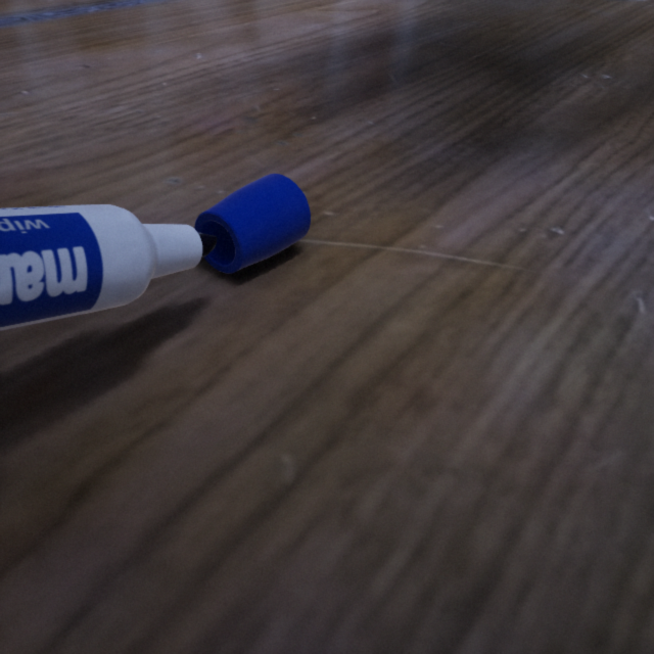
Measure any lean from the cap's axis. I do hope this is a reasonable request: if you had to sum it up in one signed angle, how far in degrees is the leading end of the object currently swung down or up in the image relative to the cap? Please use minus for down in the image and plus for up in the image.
-14°
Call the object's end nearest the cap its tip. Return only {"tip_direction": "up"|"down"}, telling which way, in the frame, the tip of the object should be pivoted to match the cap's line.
{"tip_direction": "up"}
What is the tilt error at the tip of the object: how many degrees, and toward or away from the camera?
11° away from the camera
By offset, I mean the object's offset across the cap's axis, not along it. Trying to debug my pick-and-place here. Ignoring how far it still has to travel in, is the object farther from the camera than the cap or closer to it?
Closer
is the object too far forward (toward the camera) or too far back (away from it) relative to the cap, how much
too far forward, 8.3 mm
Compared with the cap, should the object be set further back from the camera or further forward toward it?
Further back
